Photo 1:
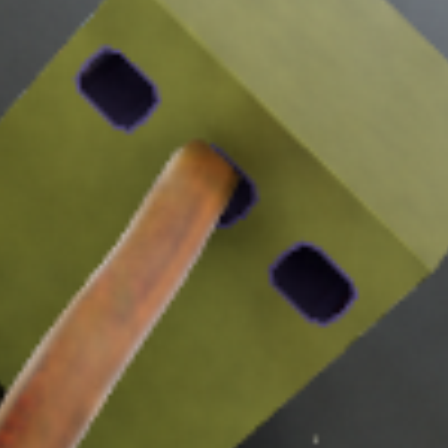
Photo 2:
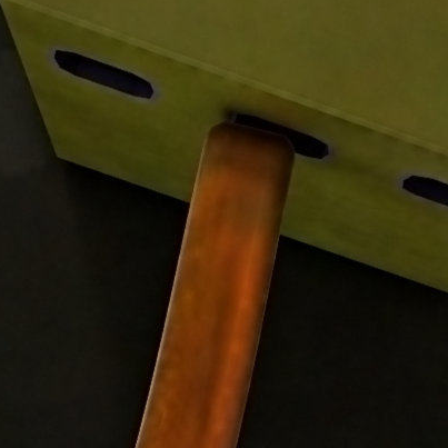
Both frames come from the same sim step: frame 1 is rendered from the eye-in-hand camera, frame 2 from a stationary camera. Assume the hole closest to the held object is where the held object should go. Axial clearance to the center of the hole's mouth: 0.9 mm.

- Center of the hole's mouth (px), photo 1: [214, 185]
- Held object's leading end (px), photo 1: [206, 167]
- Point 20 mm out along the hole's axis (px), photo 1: [161, 237]
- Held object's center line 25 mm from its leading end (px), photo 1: [158, 241]
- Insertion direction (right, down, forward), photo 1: [0.42, -0.32, 0.85]
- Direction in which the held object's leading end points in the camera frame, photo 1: [0.32, -0.36, 0.88]
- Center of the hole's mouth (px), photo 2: [279, 136]
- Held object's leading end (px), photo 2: [253, 132]
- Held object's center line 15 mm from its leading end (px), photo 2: [221, 269]
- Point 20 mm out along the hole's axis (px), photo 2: [216, 314]
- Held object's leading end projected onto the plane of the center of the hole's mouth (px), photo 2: [256, 124]
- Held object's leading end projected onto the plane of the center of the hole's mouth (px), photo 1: [208, 165]

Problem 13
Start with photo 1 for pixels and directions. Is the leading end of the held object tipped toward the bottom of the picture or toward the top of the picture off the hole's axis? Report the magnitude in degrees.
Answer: 2° up

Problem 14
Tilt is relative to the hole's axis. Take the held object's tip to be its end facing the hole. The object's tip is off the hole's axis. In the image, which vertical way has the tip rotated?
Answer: Up

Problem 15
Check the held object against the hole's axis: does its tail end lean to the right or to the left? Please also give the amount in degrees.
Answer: 7° right

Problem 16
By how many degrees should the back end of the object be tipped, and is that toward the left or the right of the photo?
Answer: 7°, toward the left.

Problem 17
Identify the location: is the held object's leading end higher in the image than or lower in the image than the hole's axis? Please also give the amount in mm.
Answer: 3 mm higher

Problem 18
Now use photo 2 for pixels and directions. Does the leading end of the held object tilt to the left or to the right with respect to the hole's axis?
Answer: Left

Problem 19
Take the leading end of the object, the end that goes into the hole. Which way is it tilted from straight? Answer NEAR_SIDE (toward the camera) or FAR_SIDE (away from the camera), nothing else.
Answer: FAR_SIDE

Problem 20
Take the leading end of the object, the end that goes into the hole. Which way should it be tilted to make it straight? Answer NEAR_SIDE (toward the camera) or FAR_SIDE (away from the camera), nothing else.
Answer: NEAR_SIDE
